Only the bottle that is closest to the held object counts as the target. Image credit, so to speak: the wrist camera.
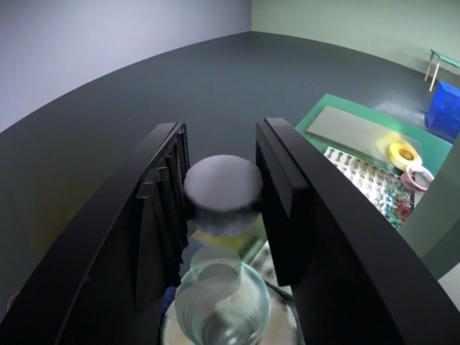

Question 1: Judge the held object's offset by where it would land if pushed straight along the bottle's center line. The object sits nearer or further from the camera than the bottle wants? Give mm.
Further, 6.5 mm.
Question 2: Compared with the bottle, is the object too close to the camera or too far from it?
Too far
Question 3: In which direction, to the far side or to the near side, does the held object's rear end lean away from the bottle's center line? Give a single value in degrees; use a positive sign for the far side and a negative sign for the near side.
-1
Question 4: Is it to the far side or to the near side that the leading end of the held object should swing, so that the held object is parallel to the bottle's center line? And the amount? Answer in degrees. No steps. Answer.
near side, 1 deg
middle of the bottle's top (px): x=215, y=265
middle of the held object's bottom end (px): x=224, y=207
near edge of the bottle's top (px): x=218, y=289
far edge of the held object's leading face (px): x=221, y=182
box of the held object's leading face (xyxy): [188, 182, 260, 239]
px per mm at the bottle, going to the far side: 2.1
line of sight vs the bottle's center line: 26 deg
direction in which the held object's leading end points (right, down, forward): [0.01, 0.73, 0.68]
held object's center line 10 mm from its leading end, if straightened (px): x=223, y=187
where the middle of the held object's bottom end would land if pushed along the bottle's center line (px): x=227, y=251
